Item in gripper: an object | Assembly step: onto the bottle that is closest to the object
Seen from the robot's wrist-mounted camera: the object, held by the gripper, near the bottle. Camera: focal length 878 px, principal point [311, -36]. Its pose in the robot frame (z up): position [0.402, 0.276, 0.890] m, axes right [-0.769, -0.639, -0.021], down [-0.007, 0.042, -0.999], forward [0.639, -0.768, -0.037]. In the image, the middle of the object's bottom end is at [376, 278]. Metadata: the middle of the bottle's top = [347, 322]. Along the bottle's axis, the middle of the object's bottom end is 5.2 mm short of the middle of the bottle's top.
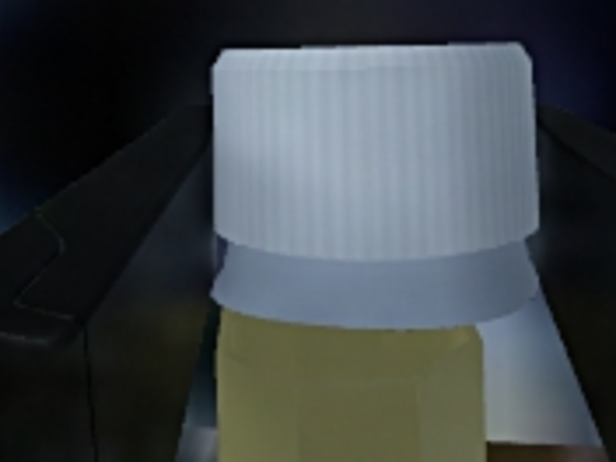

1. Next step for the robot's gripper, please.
Tilt the object's tail end 8° toward the camera, pivoting on its leading end. Shift the object 3.5 mm left. Then guide it straight on.
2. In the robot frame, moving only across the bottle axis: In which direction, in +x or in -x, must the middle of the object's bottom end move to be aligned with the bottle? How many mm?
2.9 mm +x
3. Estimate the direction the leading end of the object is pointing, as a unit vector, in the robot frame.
[-0.09, 0.10, -0.99]
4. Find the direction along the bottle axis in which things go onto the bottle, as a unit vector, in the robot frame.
[0.00, 0.00, -1.00]
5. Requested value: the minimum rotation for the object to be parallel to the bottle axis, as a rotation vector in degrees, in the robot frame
[-6, -5, 0]
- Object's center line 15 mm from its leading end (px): [372, 145]
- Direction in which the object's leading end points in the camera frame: [0.02, 1.00, -0.09]
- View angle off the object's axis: 76°
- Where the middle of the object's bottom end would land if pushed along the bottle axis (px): [377, 323]
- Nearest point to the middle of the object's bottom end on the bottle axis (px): [346, 277]
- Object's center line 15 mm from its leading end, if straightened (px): [374, 148]
